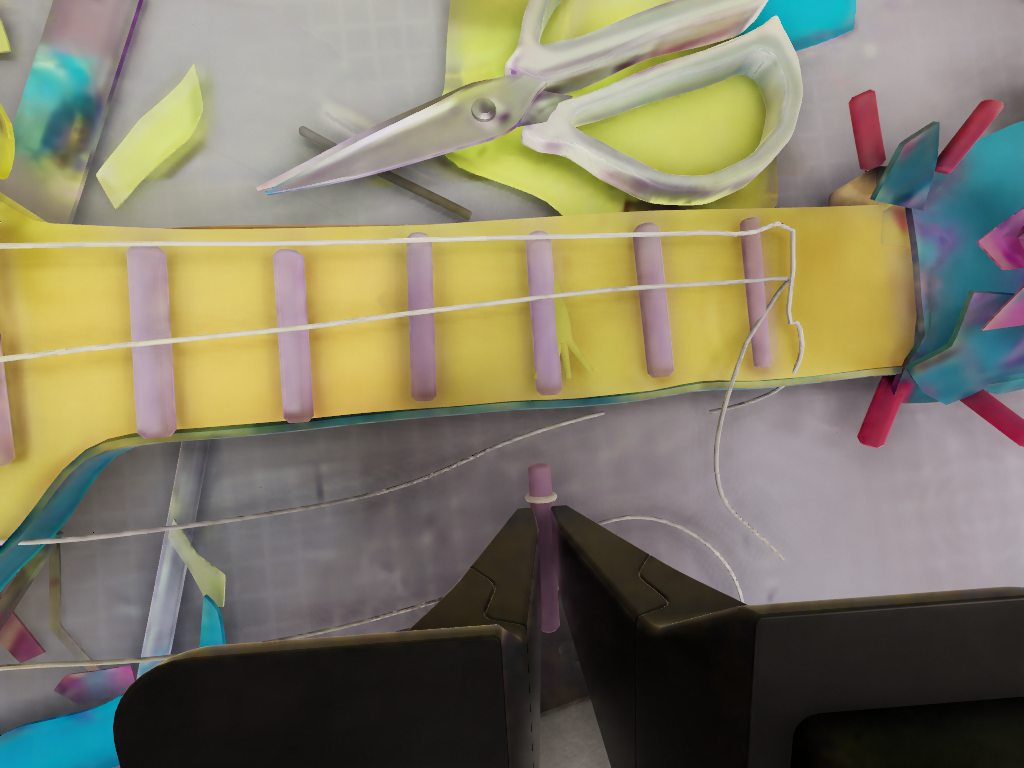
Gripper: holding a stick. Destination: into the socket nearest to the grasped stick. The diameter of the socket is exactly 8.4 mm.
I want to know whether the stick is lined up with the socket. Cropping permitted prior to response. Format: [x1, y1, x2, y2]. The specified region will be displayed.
[440, 470, 650, 680]
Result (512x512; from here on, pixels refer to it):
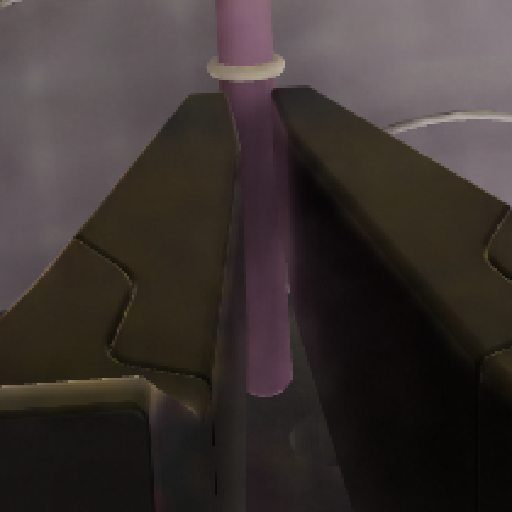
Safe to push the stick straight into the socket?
Not yet. Shift the stick 6.4 mm to the right and 2.1 mm toward the viewer. Then slide it straight in.
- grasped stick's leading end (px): [264, 385]
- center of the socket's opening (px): [332, 438]
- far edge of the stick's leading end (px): [264, 370]
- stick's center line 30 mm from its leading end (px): [247, 85]
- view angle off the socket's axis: 60°
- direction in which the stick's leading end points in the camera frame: [0.06, 1.00, -0.02]
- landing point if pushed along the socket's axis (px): [267, 427]
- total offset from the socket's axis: 6.7 mm
